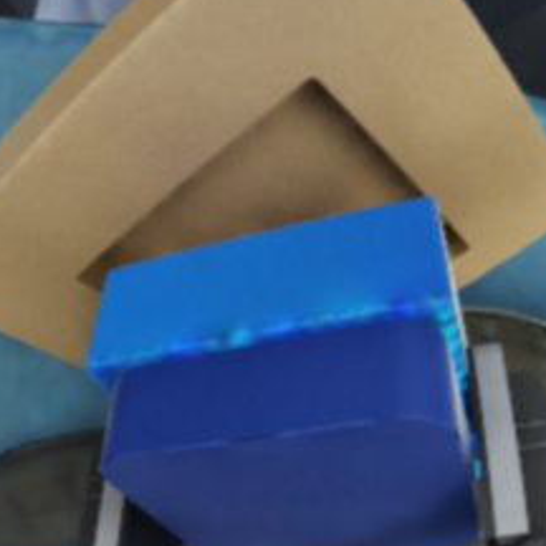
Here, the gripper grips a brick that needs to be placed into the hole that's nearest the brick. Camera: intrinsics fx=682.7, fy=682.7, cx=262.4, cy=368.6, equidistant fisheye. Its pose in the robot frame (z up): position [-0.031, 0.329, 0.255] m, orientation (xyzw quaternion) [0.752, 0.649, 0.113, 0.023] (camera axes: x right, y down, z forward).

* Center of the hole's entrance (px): (285, 259)
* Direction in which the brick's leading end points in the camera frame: [0.05, -0.83, 0.56]
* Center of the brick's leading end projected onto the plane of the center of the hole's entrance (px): (288, 259)
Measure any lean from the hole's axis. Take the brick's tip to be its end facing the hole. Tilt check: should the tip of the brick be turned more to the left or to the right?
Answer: left
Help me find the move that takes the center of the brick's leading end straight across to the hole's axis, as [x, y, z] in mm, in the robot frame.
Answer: [-0.1, -0.7, 0.1]
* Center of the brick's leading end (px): (311, 333)
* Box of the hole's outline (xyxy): [74, 74, 471, 381]
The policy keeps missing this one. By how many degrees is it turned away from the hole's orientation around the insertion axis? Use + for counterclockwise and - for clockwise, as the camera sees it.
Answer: -19°
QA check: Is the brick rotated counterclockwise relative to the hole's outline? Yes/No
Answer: No
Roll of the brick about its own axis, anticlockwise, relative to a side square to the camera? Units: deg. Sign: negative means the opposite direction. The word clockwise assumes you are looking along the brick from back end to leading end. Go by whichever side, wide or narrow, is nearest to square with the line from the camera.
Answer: 18
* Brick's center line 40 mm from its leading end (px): (308, 509)
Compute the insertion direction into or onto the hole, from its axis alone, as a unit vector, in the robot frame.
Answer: [-0.68, 0.00, -0.73]
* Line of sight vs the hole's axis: 46°
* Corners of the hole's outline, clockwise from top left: (74, 278), (312, 74), (471, 248), (267, 381)
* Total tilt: 14°
